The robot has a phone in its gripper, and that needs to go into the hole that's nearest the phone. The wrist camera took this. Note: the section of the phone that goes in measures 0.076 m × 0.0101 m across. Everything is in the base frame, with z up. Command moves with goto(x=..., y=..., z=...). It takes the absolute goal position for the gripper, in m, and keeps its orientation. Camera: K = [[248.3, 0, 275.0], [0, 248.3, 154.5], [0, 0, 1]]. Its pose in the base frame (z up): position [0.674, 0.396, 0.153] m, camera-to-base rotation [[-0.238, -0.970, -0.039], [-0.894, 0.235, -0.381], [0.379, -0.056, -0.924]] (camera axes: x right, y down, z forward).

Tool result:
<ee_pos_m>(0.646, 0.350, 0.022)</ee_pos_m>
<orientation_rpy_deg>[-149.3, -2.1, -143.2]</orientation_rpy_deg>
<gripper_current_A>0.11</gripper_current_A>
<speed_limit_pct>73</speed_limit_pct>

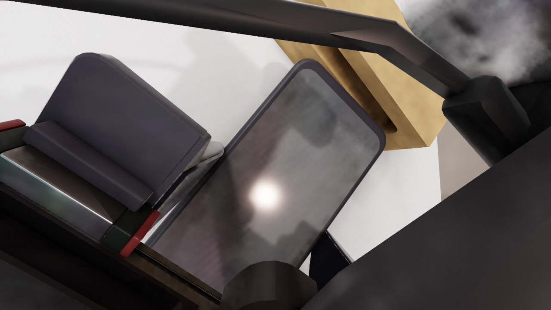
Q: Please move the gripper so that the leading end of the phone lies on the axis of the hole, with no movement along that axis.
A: goto(x=0.650, y=0.352, z=0.022)
